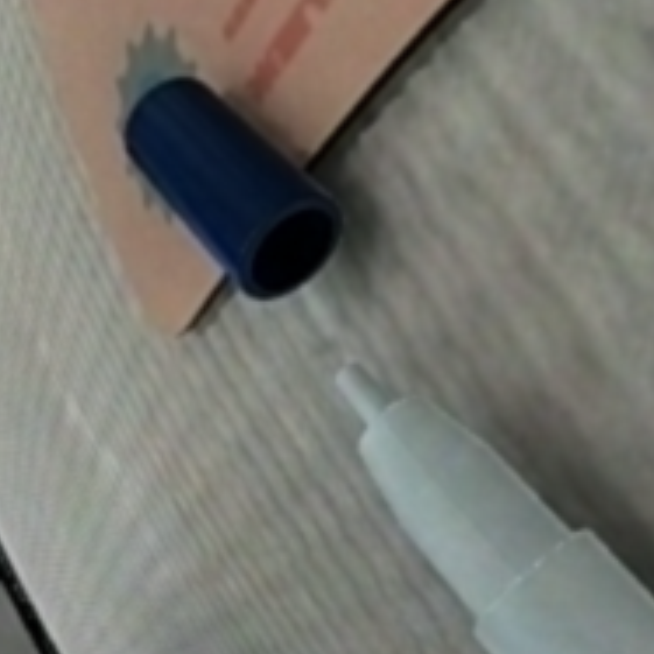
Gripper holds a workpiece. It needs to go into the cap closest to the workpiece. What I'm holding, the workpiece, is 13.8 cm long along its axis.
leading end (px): (347, 373)
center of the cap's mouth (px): (293, 250)
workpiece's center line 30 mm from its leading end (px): (557, 611)
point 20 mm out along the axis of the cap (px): (404, 362)
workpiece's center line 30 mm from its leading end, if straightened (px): (570, 598)
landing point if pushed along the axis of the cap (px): (238, 256)
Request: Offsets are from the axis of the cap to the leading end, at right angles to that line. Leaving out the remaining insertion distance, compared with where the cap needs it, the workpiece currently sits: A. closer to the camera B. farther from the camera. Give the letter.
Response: A
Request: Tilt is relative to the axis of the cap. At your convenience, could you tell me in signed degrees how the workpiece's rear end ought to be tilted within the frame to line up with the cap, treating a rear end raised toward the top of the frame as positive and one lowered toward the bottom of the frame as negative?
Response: +3.2°
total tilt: 3.3 deg
